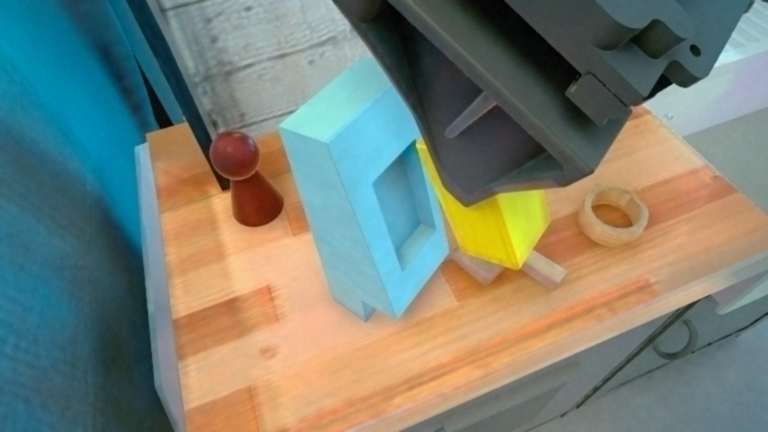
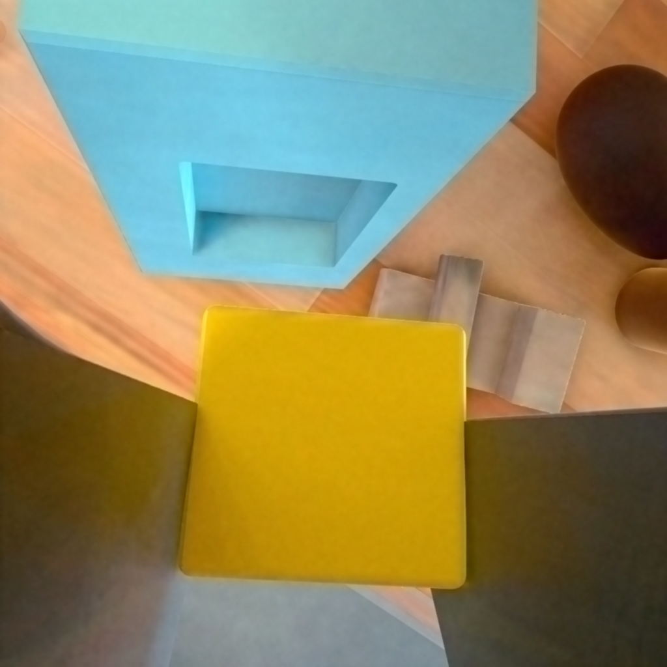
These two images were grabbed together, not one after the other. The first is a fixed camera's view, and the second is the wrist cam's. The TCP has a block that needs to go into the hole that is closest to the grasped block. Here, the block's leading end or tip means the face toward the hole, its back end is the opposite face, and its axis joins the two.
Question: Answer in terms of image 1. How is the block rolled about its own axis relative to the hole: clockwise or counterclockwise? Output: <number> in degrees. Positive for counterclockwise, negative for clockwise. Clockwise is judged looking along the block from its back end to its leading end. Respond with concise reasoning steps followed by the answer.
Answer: Across its leading end, its midline runs from (439, 204) to (477, 157)
Matched to the hole, that would run from (439, 202) to (478, 158)
So it's rolled about 3° counterclockwise
Answer: 3
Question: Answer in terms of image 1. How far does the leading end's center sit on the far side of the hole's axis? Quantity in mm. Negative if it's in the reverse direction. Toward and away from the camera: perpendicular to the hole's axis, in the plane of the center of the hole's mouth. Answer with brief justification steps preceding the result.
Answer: Image 1: leading end at (459, 179), hole at (408, 210)
Image 2: leading end at (313, 374), hole at (274, 227)
Let g be the gap along the axis, d the offset away from image 1's camera, and s the offset downward in image 1
s ≈ -19.8 mm
In image 1 it looks 14.6 mm out along the axis: 0.85 g + 0.52 d + 0.03 s = 14.6
In image 2 it looks 7.1 mm across the axis (right is positive): 0.56 d - 0.83 s = 7.1
Solving: g = 28.1 mm, d = -16.7 mm
Answer: -16.7
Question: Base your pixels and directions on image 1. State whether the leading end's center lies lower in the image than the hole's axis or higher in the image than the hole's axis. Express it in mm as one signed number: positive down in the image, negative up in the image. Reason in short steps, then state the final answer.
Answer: Leading end at (459, 179), hole at (408, 210)
Gap along the axis ≈ 28.0 mm
Pushed straight in, it lands at (404, 162)
Its miss has a component of 43.7 px up in the image
Scale that way ≈ 2.2 px/mm
Offset = 43.7 / 2.2 = 19.9 mm
Answer: -19.9
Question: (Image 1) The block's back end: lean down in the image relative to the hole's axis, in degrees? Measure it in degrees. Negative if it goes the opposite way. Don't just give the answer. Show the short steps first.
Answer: Leading end at (459, 179)
20 mm back along its center line: (502, 188)
If it were straight, that would be at (504, 194)
The difference has a component of 4.5 px up in the image
At about 2.66 px/mm, that's 4.5 / 2.66 = 1.7 mm
Its back end leans asin(1.7 / 20) = 5° that way, so its leading end points down in the image
Answer: -5
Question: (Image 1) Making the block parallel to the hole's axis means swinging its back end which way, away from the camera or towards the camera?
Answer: Away
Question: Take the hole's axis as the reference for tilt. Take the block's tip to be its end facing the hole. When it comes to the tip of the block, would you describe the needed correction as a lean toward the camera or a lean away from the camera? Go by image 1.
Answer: Toward
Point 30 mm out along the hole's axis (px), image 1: (463, 231)
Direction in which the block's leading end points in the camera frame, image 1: [-0.70, -0.22, 0.68]
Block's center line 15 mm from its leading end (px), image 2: (307, 478)
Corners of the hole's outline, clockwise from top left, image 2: (178, 160), (399, 183), (333, 267), (192, 256)
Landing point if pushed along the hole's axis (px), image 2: (324, 188)
